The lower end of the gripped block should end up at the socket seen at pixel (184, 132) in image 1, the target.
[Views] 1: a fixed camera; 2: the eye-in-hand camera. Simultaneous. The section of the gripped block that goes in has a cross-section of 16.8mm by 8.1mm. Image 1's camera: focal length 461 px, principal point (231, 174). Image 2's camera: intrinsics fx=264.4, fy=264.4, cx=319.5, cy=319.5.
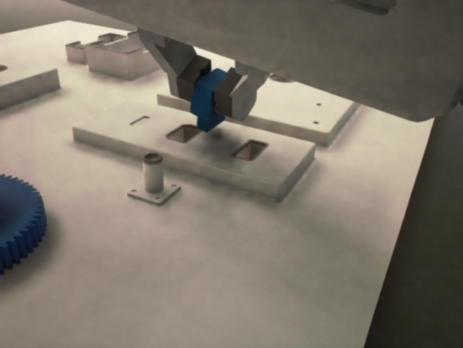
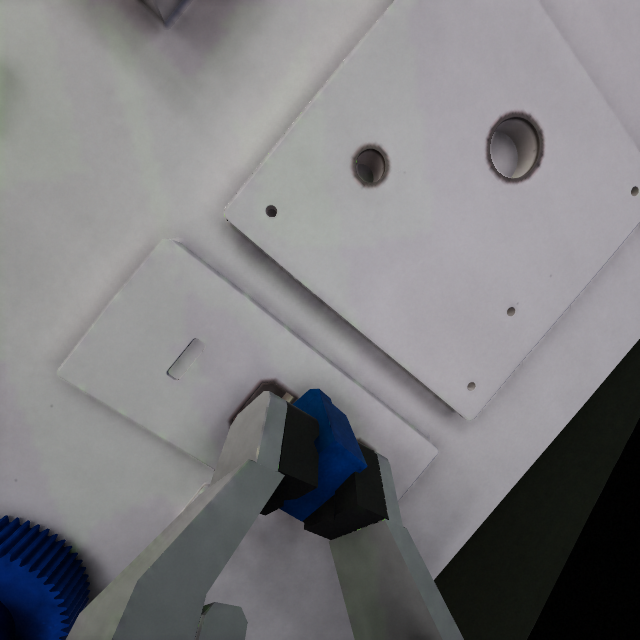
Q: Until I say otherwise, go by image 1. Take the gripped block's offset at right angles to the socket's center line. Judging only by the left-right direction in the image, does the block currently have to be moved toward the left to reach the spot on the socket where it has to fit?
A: Yes
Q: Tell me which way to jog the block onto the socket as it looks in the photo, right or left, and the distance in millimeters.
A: Left, 13 millimeters
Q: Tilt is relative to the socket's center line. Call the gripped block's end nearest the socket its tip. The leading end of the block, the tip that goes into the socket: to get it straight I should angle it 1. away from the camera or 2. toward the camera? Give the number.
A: 2
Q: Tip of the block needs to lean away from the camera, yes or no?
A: No
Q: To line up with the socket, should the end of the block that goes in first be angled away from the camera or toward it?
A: toward
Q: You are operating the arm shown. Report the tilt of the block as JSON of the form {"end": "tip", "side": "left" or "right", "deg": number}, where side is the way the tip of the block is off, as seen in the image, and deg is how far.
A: {"end": "tip", "side": "left", "deg": 4.1}
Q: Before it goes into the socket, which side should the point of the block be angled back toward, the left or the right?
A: It should be angled back toward the right.
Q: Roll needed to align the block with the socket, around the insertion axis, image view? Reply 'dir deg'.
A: ccw 6.9
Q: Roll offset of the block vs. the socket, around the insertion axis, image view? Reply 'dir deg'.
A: cw 6.9
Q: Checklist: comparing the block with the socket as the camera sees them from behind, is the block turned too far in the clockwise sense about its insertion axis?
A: Yes
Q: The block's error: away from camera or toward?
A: Away from the camera.
